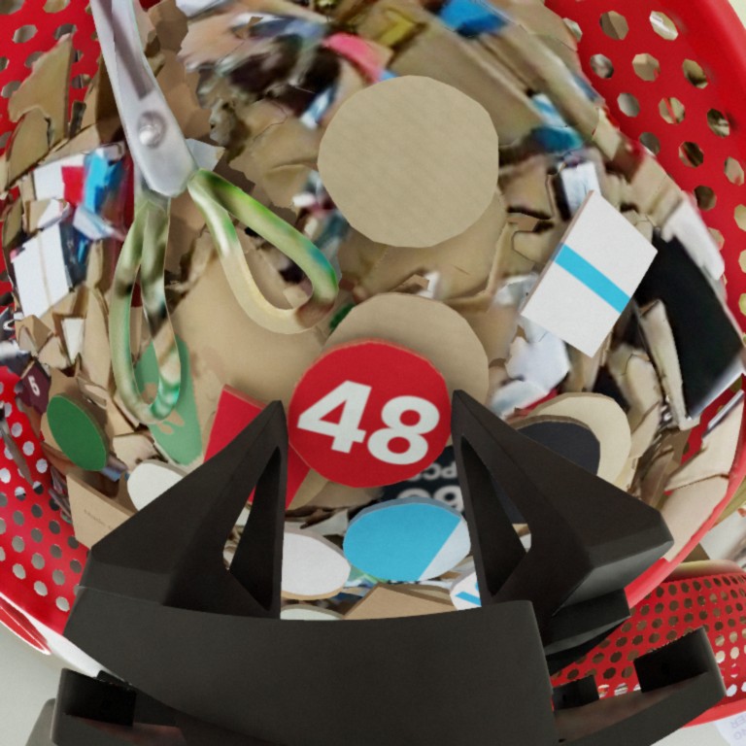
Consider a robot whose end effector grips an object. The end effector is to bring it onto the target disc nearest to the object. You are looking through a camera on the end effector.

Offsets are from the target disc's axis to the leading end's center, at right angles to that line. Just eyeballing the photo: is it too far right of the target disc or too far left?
It's too far left.
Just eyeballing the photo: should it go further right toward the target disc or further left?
It should go further right.
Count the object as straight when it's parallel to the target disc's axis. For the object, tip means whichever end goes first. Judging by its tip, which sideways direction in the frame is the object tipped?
Left
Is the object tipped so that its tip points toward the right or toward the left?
Its tip points toward the left.
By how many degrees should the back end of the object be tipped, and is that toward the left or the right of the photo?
5.9°, toward the left.
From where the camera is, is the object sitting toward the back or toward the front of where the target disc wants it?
back
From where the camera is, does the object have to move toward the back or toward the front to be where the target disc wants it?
front
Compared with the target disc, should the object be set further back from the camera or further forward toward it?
Further forward
